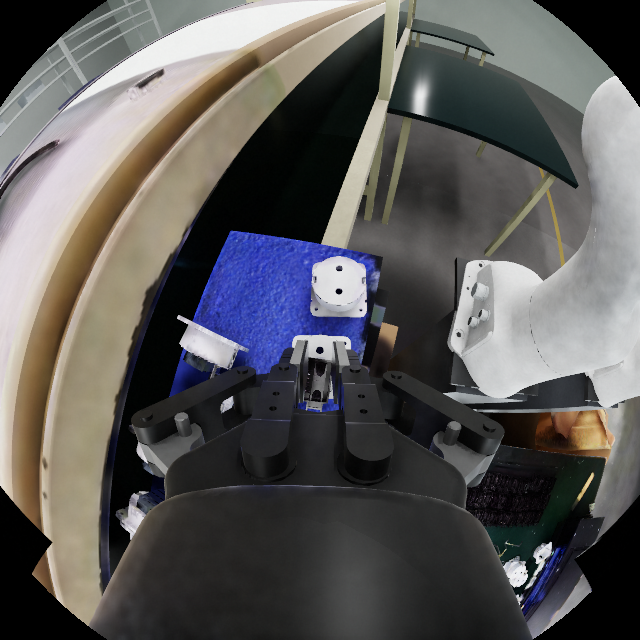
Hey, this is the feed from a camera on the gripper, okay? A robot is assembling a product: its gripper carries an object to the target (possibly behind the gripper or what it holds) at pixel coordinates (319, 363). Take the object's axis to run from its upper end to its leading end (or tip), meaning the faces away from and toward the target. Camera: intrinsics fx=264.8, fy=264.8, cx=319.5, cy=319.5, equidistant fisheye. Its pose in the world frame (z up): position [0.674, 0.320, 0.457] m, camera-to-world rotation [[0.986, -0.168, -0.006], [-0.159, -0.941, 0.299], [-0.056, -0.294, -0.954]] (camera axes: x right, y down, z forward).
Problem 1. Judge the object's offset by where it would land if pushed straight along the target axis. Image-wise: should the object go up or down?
Up
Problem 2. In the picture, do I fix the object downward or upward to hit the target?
Fix it upward in the picture.
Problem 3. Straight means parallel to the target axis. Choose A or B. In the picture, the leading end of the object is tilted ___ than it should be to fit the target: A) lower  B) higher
B
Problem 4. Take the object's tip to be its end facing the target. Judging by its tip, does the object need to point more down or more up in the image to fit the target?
down
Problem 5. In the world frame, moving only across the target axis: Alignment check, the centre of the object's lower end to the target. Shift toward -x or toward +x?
+x
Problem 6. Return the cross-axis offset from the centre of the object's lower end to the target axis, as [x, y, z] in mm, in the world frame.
[3.1, 12.3, 0.0]
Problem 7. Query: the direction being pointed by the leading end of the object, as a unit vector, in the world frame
[0.01, 0.33, -0.95]
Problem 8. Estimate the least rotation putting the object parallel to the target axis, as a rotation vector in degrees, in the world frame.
[-19, 1, 0]
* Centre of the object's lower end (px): x=317, y=381
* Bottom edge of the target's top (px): x=319, y=394
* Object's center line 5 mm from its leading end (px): x=316, y=383
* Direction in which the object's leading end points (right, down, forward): [0.01, -0.03, 1.00]
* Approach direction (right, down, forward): [0.06, 0.29, 0.95]
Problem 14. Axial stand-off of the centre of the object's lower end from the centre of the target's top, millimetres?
Hard to tell from nearly end-on: roughly 0 to 17 mm. A side view would settle it.
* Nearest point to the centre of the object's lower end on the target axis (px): x=318, y=362
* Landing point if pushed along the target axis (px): x=317, y=382
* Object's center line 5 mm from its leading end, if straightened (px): x=316, y=381
